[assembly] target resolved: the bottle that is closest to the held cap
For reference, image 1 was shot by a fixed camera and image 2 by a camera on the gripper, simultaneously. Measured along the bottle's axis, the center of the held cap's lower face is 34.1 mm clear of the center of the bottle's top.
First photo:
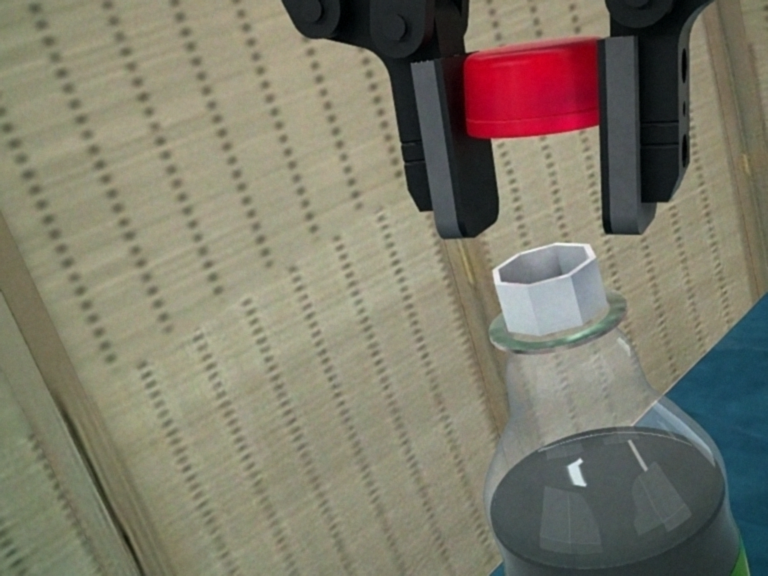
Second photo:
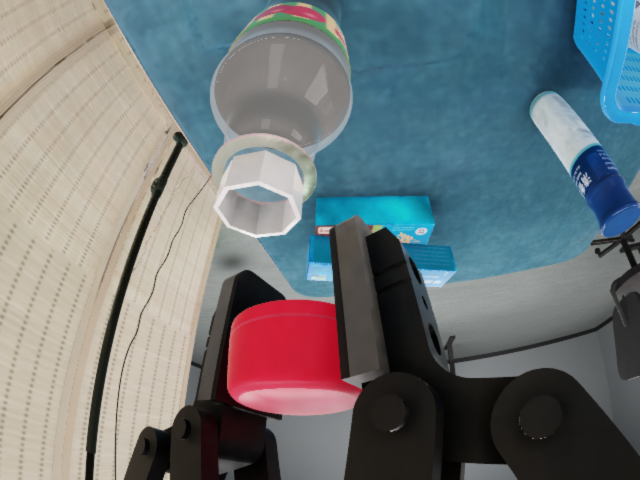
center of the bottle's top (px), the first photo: (542, 263)
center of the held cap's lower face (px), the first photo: (541, 124)
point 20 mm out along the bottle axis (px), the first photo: (521, 183)
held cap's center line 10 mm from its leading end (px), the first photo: (537, 75)
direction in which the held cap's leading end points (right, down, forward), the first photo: [0.14, 0.95, 0.28]
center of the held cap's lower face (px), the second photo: (299, 335)
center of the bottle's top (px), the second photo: (256, 212)
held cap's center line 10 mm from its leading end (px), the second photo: (299, 376)
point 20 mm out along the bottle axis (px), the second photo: (246, 275)
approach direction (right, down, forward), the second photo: [0.02, -0.83, 0.56]
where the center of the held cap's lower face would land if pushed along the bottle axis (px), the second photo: (305, 215)
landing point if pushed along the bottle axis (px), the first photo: (579, 274)
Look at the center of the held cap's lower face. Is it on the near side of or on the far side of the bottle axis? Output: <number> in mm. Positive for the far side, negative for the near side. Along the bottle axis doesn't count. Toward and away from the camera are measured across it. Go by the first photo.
-11.9
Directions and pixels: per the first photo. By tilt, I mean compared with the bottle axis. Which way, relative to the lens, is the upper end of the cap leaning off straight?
Away from the lens
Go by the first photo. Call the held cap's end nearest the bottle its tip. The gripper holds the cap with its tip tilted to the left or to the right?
The tip is tilted to the left.
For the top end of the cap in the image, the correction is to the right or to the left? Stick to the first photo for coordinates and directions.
left
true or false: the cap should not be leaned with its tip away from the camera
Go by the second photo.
true
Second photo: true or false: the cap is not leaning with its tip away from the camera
false
